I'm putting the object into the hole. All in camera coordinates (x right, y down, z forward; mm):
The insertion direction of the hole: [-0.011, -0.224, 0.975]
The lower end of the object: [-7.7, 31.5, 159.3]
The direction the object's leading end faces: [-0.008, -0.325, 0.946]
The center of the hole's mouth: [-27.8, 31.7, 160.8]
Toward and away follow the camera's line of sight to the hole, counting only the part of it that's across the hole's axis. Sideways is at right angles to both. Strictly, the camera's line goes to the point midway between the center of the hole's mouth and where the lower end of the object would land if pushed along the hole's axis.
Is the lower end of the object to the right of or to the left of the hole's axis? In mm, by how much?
Right, 19 mm

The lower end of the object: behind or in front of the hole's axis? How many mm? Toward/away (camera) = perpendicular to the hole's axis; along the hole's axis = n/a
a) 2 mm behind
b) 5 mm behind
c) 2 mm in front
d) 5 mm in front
d

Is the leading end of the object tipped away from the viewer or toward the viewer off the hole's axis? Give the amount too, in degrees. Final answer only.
Toward, 6°

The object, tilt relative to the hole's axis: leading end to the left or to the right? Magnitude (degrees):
Left, 1°
